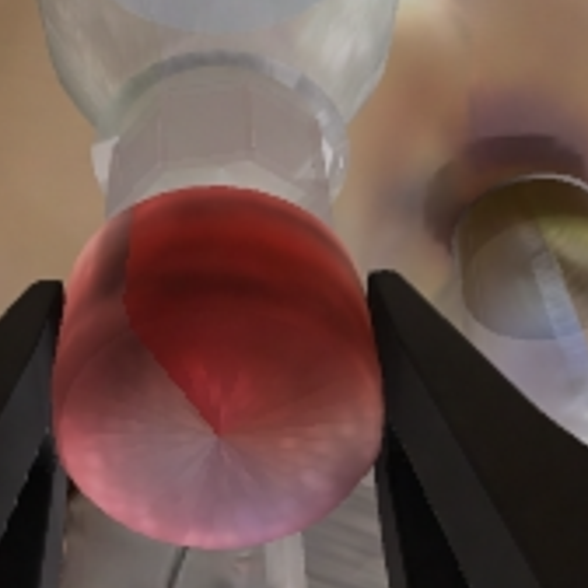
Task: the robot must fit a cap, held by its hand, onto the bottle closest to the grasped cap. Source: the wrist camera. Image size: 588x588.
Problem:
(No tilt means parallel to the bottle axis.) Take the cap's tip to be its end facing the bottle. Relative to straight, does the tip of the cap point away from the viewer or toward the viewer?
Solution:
away

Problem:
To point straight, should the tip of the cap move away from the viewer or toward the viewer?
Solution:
toward

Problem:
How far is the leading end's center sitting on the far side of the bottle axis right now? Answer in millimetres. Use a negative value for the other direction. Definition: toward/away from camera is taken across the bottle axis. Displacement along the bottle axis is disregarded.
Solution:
+2

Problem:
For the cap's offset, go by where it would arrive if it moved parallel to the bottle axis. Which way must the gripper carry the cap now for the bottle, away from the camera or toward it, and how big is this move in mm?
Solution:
Toward the camera, 2 mm.

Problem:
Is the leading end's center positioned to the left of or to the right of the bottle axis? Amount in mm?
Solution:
1 mm left
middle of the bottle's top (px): [221, 242]
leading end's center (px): [216, 313]
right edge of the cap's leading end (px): [369, 309]
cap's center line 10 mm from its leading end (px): [218, 381]
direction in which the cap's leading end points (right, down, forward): [-0.02, -0.42, 0.91]
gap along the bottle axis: 9 mm
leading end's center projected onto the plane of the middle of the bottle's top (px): [215, 252]
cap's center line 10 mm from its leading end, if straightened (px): [217, 390]
